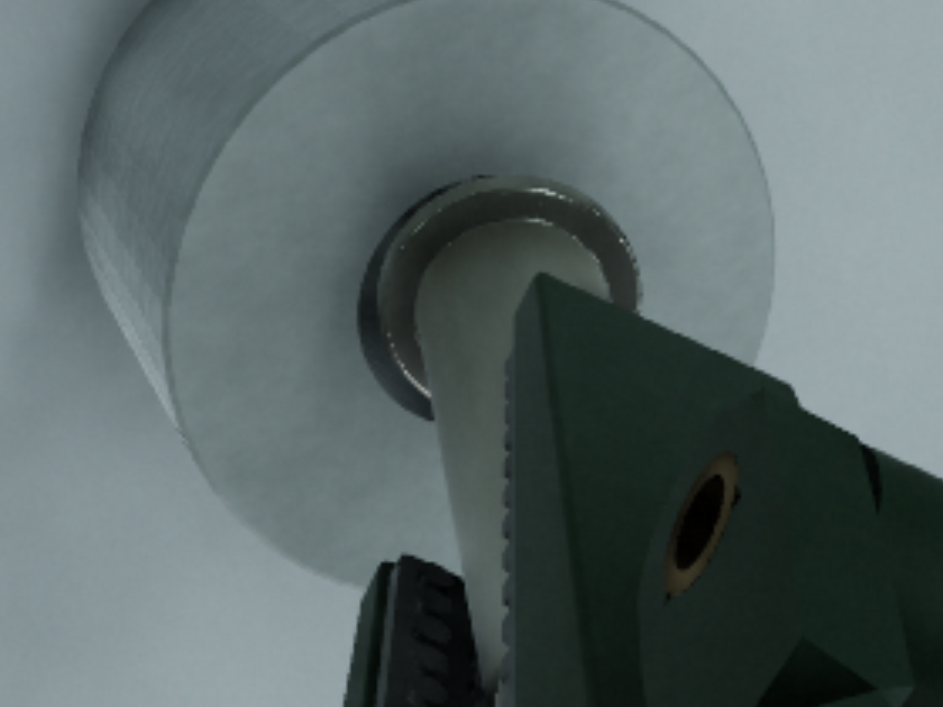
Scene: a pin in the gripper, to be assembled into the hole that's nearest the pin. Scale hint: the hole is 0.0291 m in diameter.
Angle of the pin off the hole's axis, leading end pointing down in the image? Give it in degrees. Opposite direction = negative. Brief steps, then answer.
Leading end at (506, 291)
10 mm back along its center line: (520, 337)
If it were straight, that would be at (544, 323)
The difference has a component of 12.8 px down in the image
At about 9.6 px/mm, that's 12.8 / 9.6 = 1.3 mm
Its back end leans asin(1.3 / 10) = 7° that way, so its leading end points up in the image
=> -7

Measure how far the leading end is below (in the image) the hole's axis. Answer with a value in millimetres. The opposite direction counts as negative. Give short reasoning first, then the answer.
Leading end at (506, 291), hole at (484, 303)
Gap along the axis ≈ 11.1 mm
Pushed straight in, it lands at (469, 259)
Its miss has a component of 45.3 px up in the image
Scale that way ≈ 8.72 px/mm
Offset = 45.3 / 8.72 = 5.2 mm
=> -5.2

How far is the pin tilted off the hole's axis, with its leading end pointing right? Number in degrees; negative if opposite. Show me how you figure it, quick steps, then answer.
Leading end at (506, 291)
10 mm back along its center line: (520, 337)
If it were straight, that would be at (544, 323)
The difference has a component of 22.8 px left
At about 9.54 px/mm, that's 22.8 / 9.54 = 2.4 mm
Its back end leans asin(2.4 / 10) = 14° that way, so its leading end points right
=> 14

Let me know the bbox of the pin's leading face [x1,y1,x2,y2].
[377, 172, 635, 404]

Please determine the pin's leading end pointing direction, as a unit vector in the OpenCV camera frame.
[-0.04, -0.39, 0.92]

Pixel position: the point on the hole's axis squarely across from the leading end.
(522, 337)
